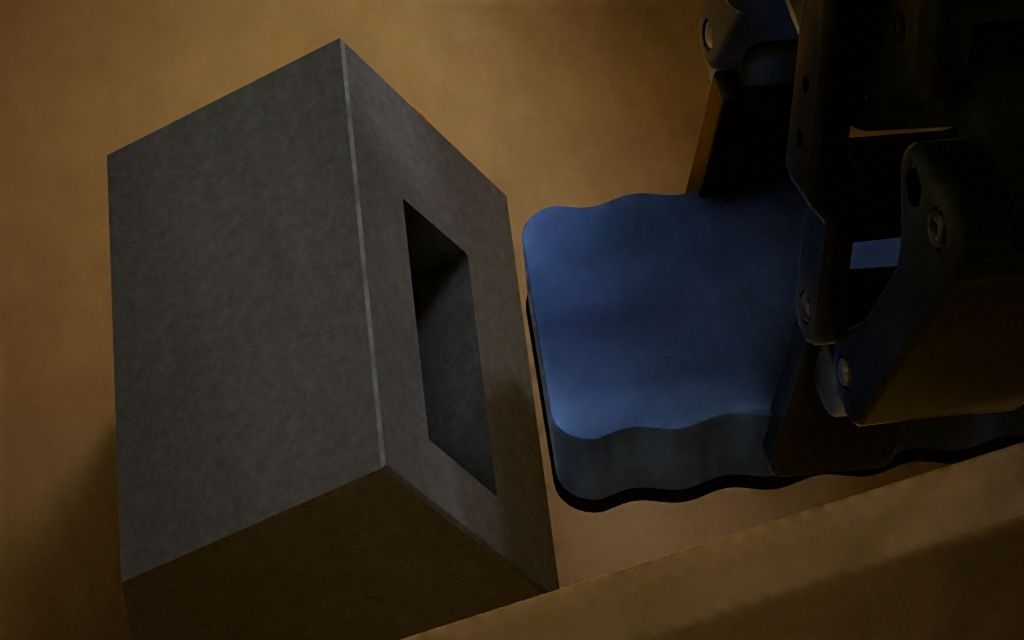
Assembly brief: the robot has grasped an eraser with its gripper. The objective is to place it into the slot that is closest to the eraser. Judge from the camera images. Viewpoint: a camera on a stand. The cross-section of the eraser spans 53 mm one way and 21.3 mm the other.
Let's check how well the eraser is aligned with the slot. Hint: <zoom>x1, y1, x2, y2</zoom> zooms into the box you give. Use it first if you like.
<zoom>230, 30, 820, 620</zoom>
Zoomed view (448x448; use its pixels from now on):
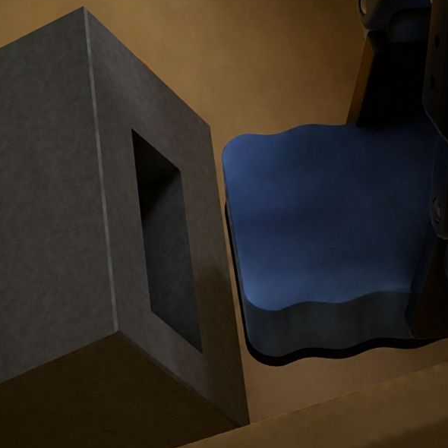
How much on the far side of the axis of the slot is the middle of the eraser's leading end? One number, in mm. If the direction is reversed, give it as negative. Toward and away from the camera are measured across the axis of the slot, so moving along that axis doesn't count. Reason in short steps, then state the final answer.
Leading end at (232, 251), slot at (166, 238)
Gap along the axis ≈ 14.8 mm
Pushed straight in, it lands at (178, 276)
Its miss has a component of 4.9 px nearer to the camera
Scale that way ≈ 1.67 px/mm
Offset = 4.9 / 1.67 = 2.9 mm
=> -2.9
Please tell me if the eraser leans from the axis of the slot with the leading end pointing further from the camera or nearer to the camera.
Nearer
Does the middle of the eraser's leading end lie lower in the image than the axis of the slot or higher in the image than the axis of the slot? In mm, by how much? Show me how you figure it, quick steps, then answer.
Leading end at (232, 251), slot at (166, 238)
Gap along the axis ≈ 14.8 mm
Pushed straight in, it lands at (178, 276)
Its miss has a component of 39.1 px toward the bottom of the picture
Scale that way ≈ 4.32 px/mm
Offset = 39.1 / 4.32 = 9.1 mm
=> Lower, 9.1 mm
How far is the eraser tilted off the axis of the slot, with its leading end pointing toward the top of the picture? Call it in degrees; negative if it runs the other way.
16
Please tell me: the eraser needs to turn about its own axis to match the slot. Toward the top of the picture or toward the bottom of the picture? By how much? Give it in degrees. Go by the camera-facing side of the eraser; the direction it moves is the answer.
Down, 1°
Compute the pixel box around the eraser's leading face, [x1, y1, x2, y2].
[216, 145, 248, 360]
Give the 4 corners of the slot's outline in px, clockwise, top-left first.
(130, 125), (180, 170), (203, 354), (151, 312)
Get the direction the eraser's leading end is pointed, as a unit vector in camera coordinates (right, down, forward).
[-0.99, 0.14, -0.02]
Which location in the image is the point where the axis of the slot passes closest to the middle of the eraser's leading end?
(220, 213)
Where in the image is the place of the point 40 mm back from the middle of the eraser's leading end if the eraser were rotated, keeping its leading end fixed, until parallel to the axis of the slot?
(385, 183)
